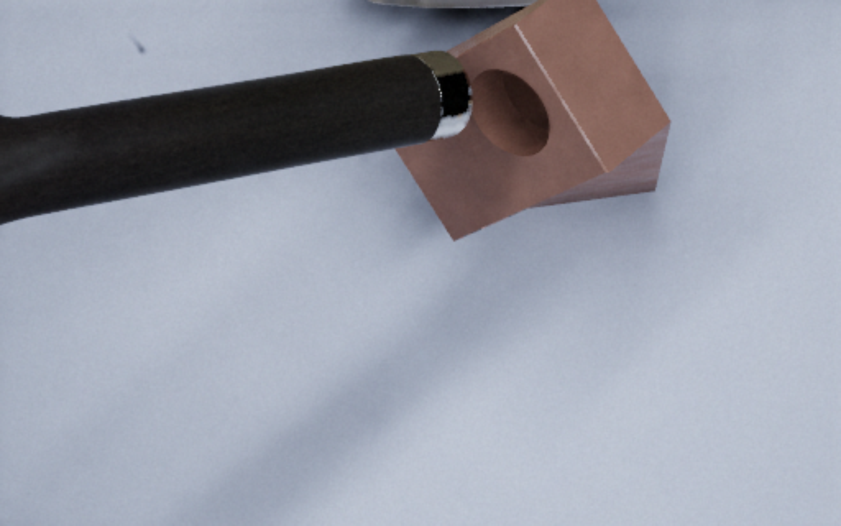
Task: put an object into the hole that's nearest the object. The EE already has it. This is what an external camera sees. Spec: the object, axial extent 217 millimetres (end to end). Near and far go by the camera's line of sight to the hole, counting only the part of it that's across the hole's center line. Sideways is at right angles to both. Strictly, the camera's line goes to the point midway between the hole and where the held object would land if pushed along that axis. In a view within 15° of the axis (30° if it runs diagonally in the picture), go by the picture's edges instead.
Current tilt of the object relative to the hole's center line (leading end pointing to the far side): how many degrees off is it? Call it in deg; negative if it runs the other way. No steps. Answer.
-1

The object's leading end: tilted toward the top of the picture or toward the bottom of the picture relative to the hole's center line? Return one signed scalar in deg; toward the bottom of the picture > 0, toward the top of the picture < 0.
20

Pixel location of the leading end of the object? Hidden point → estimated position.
x=448, y=92

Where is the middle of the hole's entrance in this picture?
x=509, y=112

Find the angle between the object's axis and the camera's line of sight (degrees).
52

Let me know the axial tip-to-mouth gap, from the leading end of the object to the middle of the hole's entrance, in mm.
13.3

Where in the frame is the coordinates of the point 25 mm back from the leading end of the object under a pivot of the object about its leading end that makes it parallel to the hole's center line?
x=374, y=146

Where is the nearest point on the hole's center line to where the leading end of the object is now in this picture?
x=472, y=140

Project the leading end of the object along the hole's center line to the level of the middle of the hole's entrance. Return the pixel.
x=485, y=65

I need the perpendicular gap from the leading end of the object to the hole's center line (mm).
11.6

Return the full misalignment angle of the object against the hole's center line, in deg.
20
